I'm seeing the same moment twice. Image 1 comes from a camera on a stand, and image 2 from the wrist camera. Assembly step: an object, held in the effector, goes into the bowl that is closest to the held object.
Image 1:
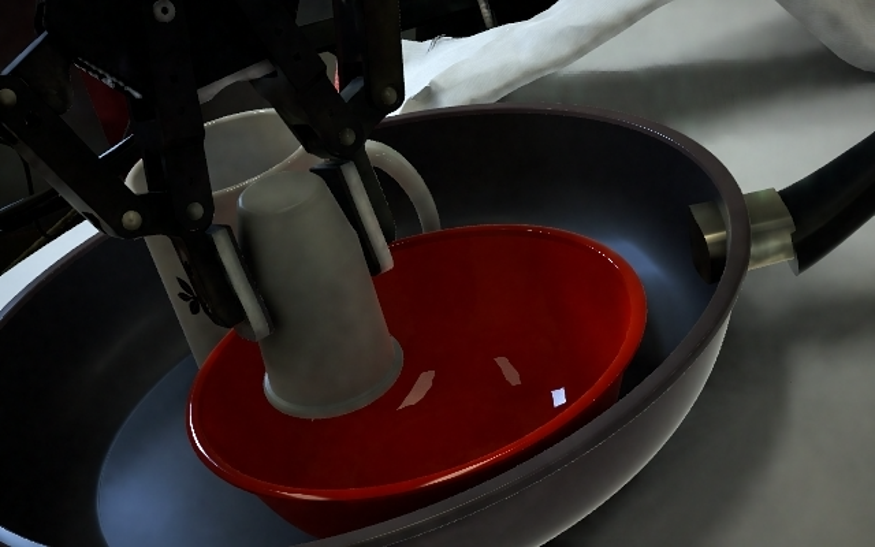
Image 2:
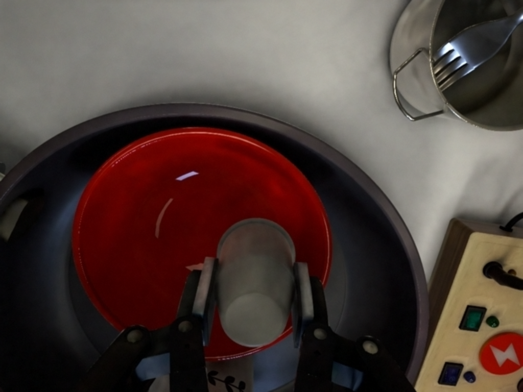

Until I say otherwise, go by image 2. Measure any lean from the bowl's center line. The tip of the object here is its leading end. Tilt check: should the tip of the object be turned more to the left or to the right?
left

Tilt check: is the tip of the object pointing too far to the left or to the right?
right

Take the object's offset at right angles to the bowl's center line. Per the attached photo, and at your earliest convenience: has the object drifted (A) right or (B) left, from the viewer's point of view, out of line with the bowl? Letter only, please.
A

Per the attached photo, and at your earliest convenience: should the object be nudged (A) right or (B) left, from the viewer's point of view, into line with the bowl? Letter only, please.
B

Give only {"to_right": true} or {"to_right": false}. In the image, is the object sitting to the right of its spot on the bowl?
{"to_right": true}

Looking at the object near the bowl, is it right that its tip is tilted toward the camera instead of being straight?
No

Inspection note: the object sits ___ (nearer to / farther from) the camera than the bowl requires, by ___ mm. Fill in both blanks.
Nearer to, 12.2 mm
